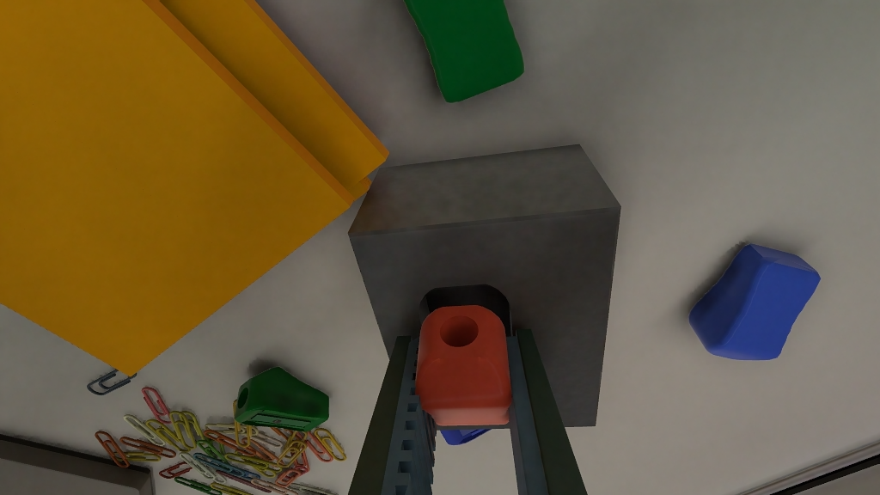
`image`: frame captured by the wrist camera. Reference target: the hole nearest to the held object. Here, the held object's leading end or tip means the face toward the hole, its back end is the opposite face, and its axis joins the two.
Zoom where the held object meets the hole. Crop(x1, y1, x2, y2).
crop(370, 200, 610, 440)
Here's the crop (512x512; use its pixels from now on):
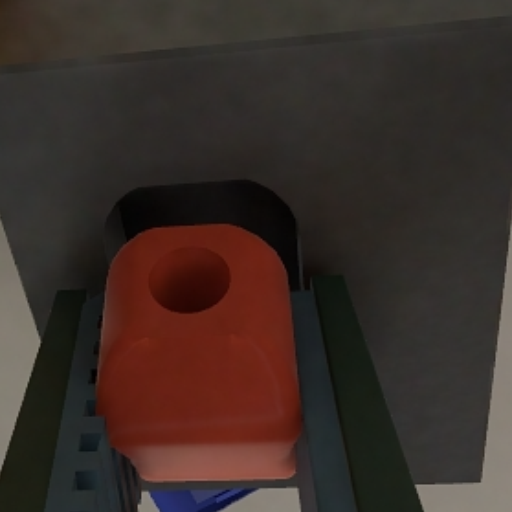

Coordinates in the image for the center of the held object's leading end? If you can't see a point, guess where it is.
(204, 325)

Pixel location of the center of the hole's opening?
(210, 304)

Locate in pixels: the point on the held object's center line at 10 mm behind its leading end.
(205, 404)

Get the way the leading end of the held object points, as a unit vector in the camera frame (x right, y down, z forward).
[0.04, -0.64, 0.76]

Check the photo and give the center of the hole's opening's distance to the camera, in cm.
10.2 cm

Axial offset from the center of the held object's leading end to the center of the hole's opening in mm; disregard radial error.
2.8 mm

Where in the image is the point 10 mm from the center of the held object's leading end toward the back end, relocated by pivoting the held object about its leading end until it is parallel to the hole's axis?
(203, 398)

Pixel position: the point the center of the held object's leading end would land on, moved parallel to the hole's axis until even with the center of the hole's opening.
(204, 306)

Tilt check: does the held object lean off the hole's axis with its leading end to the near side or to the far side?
near side

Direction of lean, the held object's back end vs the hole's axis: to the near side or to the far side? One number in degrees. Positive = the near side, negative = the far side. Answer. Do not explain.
-6

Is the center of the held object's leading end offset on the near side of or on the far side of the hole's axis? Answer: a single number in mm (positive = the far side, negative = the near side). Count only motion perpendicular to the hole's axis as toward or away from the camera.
0.5

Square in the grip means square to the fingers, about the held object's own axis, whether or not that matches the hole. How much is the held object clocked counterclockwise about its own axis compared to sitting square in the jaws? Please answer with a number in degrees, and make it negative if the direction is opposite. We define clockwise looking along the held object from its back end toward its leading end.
1

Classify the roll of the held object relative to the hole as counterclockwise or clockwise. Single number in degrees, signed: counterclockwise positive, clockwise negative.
-1

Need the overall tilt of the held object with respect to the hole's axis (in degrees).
6°
